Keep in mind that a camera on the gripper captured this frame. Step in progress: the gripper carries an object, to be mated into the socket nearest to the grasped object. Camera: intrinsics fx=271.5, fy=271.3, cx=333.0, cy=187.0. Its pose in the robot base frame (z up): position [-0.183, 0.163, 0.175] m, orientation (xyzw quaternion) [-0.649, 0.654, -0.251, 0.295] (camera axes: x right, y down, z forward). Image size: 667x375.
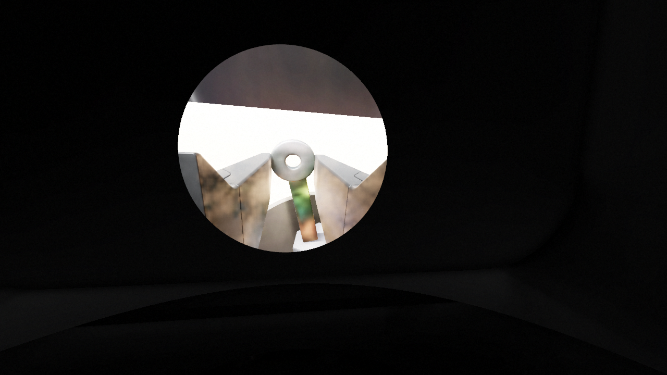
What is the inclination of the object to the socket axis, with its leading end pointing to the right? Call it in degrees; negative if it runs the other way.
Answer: 1
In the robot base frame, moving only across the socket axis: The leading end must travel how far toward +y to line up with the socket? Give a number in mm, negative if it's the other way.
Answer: -3
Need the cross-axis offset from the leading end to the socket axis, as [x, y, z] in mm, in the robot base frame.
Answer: [3.3, -2.9, -0.8]
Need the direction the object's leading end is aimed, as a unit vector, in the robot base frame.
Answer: [-0.25, -0.07, -0.97]
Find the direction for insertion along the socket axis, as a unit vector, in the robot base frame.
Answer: [-0.30, -0.07, -0.95]
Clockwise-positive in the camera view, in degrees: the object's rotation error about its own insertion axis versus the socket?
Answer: -10°
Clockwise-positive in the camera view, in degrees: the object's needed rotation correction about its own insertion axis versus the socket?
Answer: 10°
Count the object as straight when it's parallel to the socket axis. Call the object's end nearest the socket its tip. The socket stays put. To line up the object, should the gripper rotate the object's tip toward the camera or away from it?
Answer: Rotate the tip 3° toward the camera.
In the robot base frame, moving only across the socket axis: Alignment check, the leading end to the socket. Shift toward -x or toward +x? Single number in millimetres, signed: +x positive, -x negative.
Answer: 3
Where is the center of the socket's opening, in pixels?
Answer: (316, 237)
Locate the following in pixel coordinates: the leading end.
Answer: (310, 240)
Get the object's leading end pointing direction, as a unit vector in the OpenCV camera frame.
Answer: [0.13, 0.86, 0.49]
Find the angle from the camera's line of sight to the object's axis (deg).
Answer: 50
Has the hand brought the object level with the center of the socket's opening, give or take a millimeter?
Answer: yes
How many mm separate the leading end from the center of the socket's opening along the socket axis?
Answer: 0 mm
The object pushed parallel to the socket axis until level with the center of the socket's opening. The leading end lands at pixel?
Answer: (310, 241)
